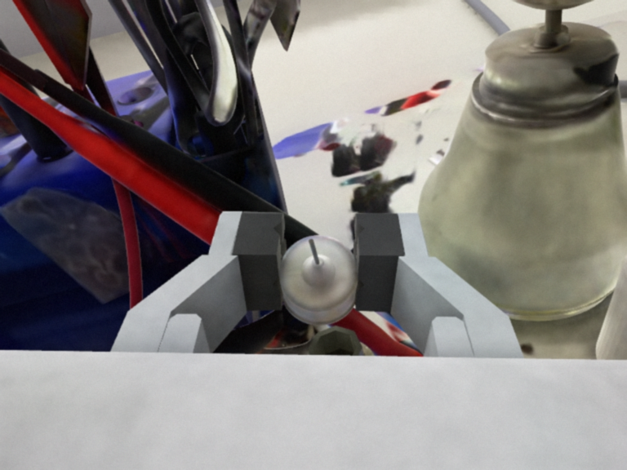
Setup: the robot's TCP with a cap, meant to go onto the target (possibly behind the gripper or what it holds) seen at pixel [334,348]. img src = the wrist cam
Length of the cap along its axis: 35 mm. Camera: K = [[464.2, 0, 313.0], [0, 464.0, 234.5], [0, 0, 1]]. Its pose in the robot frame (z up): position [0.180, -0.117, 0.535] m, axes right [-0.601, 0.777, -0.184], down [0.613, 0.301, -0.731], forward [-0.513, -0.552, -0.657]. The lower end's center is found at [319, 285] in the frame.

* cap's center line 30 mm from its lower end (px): [316, 245]
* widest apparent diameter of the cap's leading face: 80 px
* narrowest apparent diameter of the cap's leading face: 78 px
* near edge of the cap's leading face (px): [329, 324]
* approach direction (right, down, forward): [0.18, 0.73, 0.66]
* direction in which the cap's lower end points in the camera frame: [0.03, 0.35, 0.94]
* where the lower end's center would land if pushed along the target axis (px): [328, 320]
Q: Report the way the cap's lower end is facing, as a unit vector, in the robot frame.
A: [-0.29, -0.39, -0.87]
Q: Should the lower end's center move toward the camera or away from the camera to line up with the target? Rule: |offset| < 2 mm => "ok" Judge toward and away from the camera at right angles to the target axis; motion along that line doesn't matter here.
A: toward
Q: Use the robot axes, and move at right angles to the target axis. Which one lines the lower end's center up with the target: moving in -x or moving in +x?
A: +x
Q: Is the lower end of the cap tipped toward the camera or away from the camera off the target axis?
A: away
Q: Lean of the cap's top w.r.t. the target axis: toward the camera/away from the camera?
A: toward
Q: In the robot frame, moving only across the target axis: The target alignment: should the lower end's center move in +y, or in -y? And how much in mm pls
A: +y, 6 mm
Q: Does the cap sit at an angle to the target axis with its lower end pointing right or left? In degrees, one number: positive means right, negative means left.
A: -2
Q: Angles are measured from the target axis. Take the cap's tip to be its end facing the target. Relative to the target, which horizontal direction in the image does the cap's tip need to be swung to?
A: Right
